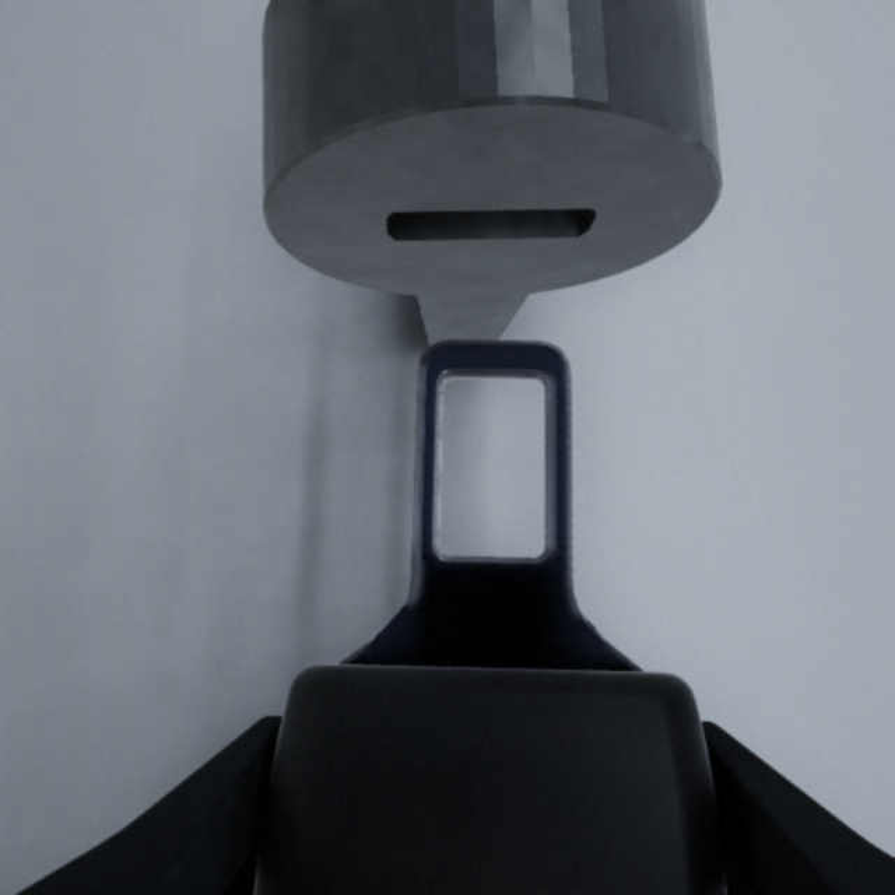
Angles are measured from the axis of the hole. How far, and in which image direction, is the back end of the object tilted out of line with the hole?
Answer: 3.3° to the left

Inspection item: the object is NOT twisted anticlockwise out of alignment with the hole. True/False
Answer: False

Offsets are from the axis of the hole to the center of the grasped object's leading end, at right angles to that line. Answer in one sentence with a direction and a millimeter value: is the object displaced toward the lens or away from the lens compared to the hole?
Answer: It is displaced 7.9 mm away from the lens.

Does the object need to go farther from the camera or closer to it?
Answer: Closer to the camera, by 7.9 mm.

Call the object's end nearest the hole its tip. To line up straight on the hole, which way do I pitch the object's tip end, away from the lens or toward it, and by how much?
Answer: Toward the lens, 3.0°

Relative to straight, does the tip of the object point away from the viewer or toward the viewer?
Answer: away
